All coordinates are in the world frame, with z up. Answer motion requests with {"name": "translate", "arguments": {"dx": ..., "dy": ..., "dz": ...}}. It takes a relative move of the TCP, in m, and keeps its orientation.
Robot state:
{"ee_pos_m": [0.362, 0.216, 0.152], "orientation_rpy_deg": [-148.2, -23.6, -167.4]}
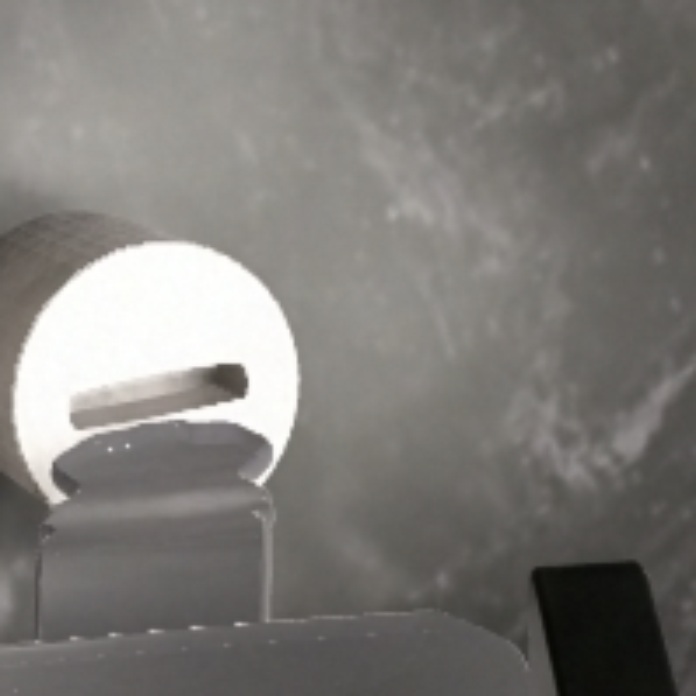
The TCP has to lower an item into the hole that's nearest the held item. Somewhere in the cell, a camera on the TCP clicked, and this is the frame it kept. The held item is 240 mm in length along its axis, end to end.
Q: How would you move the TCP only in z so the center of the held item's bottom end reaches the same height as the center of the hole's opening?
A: {"name": "translate", "arguments": {"dx": 0.000, "dy": 0.000, "dz": -0.002}}
